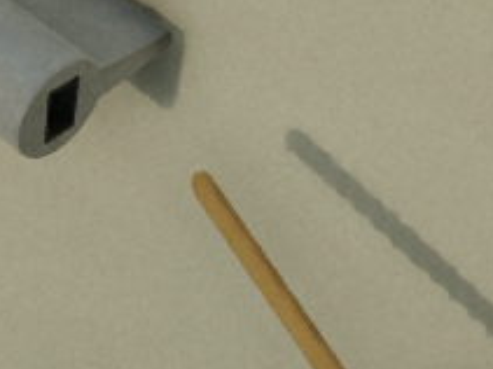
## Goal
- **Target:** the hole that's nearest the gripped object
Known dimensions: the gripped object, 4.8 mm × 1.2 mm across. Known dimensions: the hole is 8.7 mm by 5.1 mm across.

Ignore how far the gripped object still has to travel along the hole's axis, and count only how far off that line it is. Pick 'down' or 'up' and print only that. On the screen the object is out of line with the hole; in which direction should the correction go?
down

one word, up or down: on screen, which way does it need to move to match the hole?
down

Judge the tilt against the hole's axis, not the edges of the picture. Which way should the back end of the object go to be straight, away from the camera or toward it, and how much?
Away from the camera, 6.4 degrees.

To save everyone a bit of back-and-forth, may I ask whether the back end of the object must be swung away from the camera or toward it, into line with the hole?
Away

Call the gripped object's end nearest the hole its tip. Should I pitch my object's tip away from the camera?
No.

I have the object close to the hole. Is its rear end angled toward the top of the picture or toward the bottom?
Bottom

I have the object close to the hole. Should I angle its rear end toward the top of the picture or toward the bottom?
Top

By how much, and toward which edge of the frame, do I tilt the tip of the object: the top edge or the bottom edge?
17.9° toward the bottom edge
